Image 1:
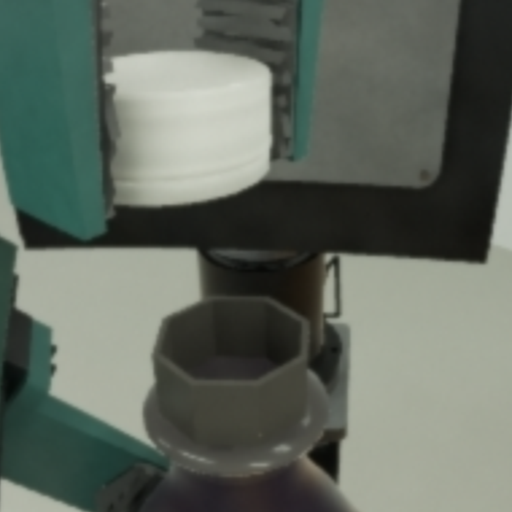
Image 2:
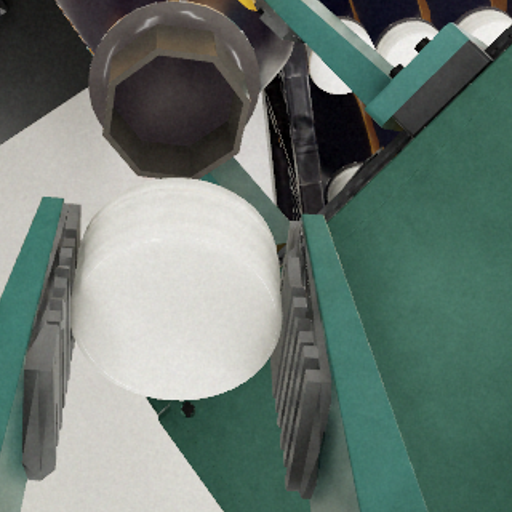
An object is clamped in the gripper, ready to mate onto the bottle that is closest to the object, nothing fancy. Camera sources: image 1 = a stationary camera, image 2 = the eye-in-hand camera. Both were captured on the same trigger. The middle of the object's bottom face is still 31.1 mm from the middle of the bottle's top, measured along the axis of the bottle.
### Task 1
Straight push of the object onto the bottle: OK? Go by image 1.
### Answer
Not yet. Swing the object's tail end 2 degrees left and 3 degrees toward the camera, pivoting on its leading end. Move the object 9.9 mm right and 10.9 mm toward the camera. Then guide it straight on.
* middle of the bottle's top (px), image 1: (232, 335)
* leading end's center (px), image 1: (167, 168)
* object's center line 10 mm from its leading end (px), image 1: (165, 116)
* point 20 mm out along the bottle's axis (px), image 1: (227, 244)
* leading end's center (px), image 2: (177, 261)
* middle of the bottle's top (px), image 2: (174, 119)
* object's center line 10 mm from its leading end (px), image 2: (176, 294)
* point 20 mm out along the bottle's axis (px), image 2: (178, 164)
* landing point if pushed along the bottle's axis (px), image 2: (173, 180)
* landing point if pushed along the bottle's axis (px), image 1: (179, 309)
